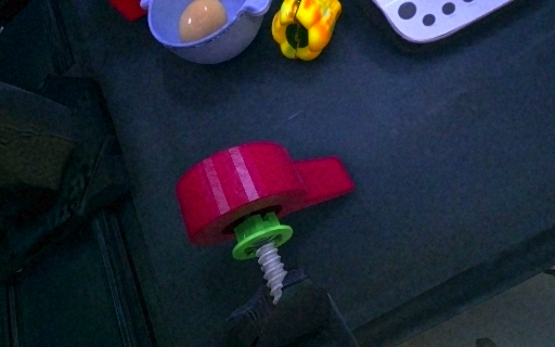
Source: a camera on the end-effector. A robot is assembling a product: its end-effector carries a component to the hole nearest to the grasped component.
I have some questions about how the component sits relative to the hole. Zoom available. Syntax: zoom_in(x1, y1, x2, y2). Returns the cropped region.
zoom_in(180, 150, 330, 300)
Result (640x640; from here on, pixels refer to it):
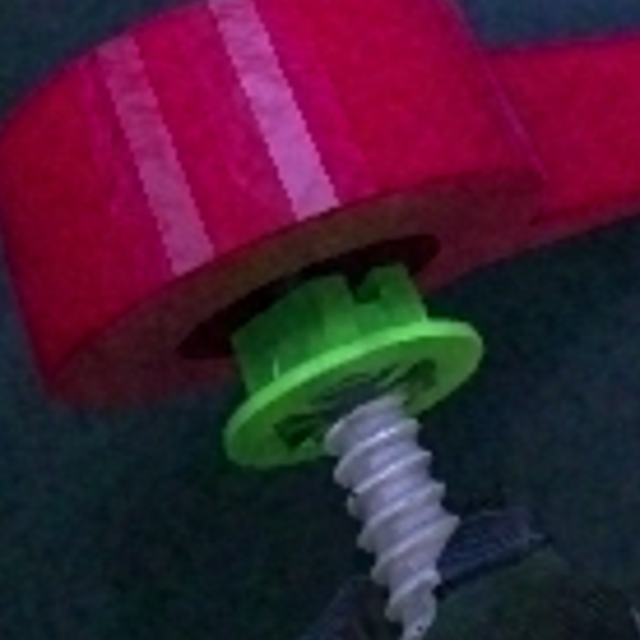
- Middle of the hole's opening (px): (314, 299)
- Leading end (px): (325, 315)
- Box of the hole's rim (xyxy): [177, 234, 441, 360]
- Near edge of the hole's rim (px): (300, 268)
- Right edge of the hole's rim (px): (441, 245)
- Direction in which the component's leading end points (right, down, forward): [-0.39, -0.77, 0.50]
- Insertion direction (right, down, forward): [-0.40, -0.85, 0.34]
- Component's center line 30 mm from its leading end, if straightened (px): (416, 541)
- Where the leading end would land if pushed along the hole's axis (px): (317, 295)
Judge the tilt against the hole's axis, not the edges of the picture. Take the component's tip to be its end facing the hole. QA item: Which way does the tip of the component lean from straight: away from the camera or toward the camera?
The tip leans 10.2° away from the camera.
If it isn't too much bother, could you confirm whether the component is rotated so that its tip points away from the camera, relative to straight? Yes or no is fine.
Yes
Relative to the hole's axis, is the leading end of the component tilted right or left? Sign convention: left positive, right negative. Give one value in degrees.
-0.7
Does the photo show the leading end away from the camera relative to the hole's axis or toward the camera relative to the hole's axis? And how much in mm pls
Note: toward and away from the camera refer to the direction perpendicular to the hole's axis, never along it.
Can't tell exactly from this view: somewhere between 6.0 mm toward and 7.0 mm away. A closer look or another angle would help.
